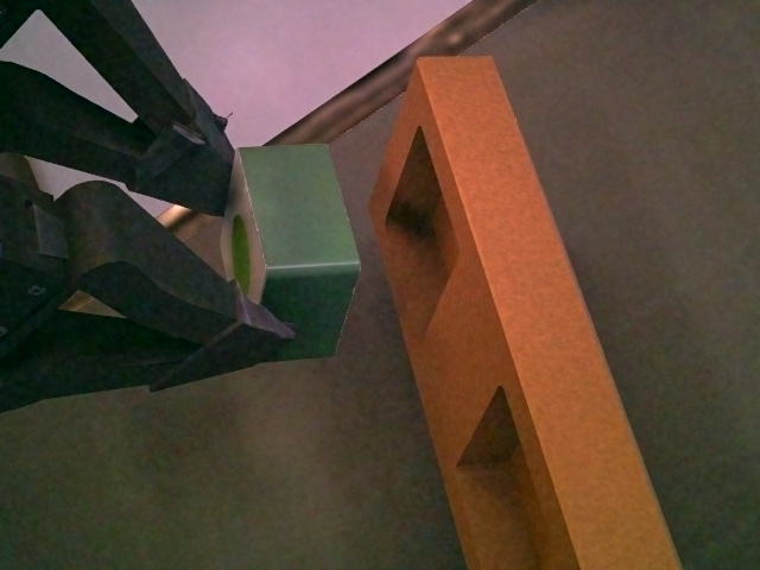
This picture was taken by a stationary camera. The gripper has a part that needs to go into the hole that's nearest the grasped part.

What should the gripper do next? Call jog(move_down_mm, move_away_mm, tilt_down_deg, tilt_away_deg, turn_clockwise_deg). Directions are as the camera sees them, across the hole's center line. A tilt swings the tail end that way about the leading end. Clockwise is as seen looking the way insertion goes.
jog(-2.5, -2.6, -1, -1, 0)
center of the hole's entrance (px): [419, 236]
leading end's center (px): [330, 251]
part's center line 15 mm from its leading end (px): [268, 255]
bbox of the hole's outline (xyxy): [383, 121, 460, 347]
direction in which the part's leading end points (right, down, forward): [0.95, -0.07, 0.29]
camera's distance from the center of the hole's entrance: 33.2 cm
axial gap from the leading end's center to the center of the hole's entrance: 21.3 mm
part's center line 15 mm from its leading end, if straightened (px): [268, 254]
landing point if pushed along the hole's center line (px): [416, 247]
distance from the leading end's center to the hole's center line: 3.6 mm
